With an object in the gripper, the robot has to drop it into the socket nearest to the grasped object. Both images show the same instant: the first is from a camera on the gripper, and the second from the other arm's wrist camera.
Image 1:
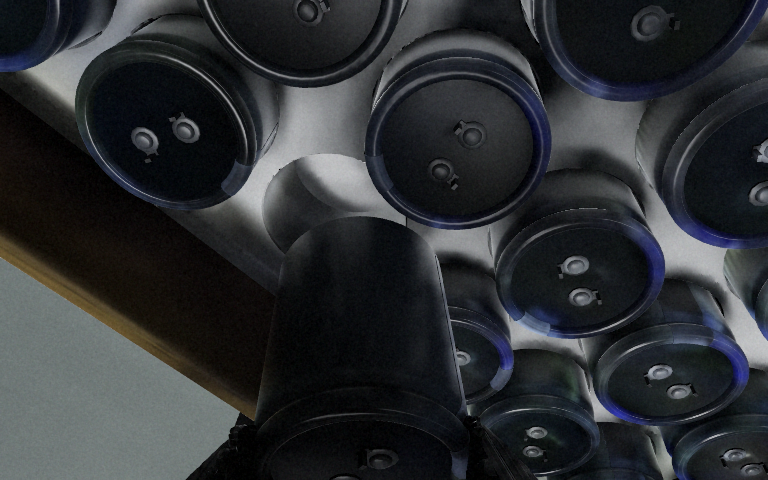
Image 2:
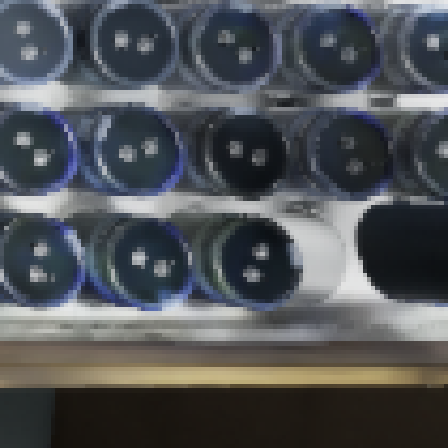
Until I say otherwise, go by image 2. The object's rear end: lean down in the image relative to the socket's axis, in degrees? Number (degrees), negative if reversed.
-6

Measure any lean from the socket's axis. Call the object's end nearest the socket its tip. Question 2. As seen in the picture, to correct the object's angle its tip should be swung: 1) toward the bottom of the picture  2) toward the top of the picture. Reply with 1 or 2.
2

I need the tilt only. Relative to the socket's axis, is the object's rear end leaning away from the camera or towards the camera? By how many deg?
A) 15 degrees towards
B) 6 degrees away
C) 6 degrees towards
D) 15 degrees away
B

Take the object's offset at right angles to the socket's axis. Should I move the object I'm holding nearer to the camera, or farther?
I should move it nearer.

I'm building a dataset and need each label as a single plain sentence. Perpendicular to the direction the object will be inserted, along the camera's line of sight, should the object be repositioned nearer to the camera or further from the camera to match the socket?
It should be repositioned nearer to the camera.
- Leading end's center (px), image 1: (361, 278)
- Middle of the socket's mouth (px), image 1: (333, 219)
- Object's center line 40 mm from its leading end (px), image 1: (362, 424)
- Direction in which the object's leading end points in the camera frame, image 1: [-0.04, -0.61, 0.79]
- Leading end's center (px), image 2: (391, 249)
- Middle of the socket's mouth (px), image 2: (301, 256)
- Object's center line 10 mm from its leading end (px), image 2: (429, 251)
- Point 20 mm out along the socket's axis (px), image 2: (367, 264)
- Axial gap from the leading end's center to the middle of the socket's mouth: 21 mm
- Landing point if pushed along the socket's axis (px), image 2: (319, 241)
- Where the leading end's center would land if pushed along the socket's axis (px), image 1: (371, 227)

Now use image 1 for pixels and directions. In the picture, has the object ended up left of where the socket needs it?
No

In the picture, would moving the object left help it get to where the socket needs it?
Yes
